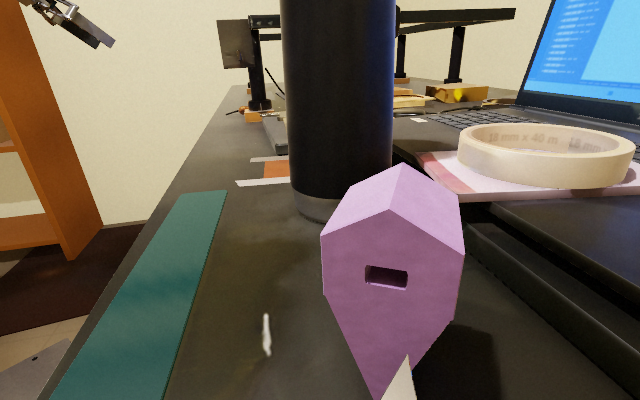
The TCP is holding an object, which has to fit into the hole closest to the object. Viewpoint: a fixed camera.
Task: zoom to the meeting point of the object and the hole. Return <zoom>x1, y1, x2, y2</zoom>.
<zoom>340, 220, 500, 380</zoom>
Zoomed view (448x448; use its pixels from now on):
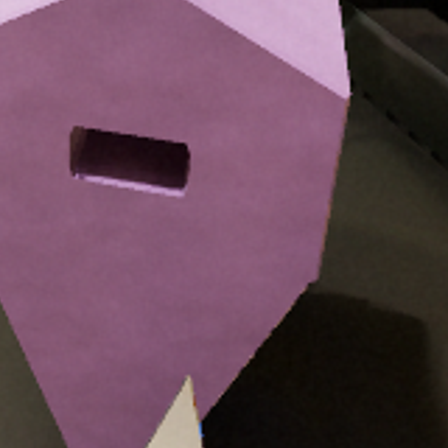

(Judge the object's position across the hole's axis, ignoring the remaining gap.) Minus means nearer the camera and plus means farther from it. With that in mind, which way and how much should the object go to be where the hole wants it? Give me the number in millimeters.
-0.7 mm

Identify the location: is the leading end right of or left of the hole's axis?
right

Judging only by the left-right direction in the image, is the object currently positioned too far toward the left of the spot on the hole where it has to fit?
No

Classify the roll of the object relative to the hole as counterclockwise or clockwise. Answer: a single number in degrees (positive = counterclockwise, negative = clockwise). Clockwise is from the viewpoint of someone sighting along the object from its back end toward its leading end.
-2.4

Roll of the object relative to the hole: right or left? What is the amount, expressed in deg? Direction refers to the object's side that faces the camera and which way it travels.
2.4 degrees right

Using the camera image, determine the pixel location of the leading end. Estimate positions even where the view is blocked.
(186, 382)

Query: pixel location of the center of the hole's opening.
(128, 161)

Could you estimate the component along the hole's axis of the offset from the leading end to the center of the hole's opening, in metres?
0.0227

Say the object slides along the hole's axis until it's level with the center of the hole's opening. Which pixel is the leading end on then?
(206, 184)
